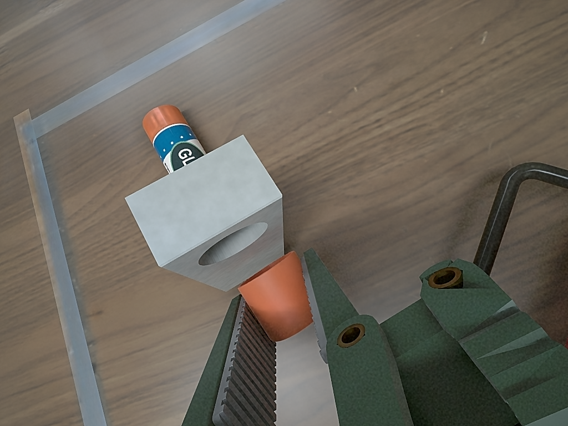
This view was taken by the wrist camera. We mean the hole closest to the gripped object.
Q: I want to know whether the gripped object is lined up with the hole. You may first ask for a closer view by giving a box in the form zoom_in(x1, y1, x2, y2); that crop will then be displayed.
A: zoom_in(180, 180, 370, 370)
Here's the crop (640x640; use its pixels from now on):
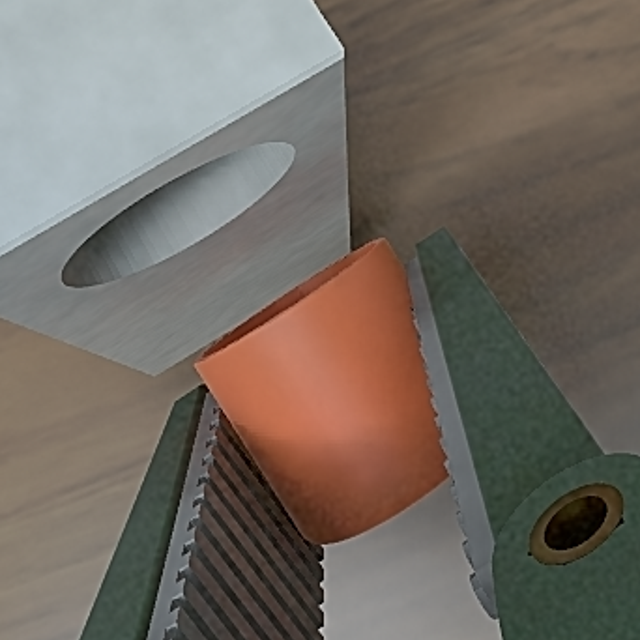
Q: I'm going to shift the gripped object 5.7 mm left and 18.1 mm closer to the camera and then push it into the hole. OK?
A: Not yet. Tilt the gripped object's back end 2 deg left and 12 deg closer to the camera, pivoting on its leading end. Then make that move, and slide it straight in.
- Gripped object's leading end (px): (289, 298)
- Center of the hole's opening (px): (182, 216)
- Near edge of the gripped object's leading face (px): (296, 303)
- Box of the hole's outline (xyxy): [61, 142, 294, 287]
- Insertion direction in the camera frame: [-0.52, -0.81, 0.25]
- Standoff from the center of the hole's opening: 10.9 mm
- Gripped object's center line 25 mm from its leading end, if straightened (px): (399, 484)
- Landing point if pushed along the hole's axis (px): (244, 222)
